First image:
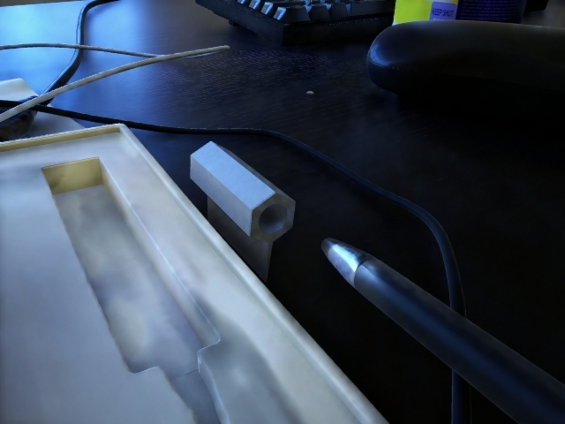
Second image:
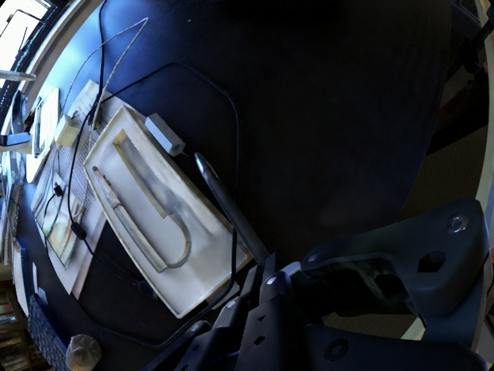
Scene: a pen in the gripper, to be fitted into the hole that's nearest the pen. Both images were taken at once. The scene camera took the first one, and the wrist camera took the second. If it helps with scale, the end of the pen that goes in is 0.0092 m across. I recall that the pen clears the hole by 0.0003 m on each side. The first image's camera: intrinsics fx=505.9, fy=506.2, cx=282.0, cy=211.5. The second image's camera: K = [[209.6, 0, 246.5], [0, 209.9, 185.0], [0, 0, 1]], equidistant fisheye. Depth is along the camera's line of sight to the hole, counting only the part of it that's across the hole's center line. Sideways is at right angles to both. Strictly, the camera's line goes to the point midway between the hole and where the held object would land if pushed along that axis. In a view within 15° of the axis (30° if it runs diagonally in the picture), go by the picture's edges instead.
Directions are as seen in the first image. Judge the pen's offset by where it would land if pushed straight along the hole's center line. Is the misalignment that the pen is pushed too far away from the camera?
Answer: Yes
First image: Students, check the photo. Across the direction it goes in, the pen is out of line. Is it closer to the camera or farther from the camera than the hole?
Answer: Farther
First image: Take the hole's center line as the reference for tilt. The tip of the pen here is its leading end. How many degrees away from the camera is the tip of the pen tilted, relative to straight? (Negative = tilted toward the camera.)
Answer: 13°
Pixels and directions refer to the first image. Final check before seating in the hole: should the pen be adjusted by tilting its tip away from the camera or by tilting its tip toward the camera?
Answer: It should be adjusted by tilting its tip 13° toward the camera.
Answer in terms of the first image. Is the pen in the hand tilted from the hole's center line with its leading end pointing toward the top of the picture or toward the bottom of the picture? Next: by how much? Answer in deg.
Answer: 1 deg down
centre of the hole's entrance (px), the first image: [273, 219]
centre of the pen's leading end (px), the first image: [327, 244]
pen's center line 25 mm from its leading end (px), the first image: [377, 282]
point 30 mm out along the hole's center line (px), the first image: [334, 273]
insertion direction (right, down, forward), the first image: [-0.52, -0.44, 0.73]
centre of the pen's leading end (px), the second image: [196, 153]
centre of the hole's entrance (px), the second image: [177, 148]
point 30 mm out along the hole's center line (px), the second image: [199, 172]
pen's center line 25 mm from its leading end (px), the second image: [210, 176]
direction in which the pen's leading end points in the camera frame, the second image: [-0.53, -0.74, 0.41]
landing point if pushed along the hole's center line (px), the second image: [185, 142]
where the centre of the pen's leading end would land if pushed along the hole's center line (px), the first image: [296, 219]
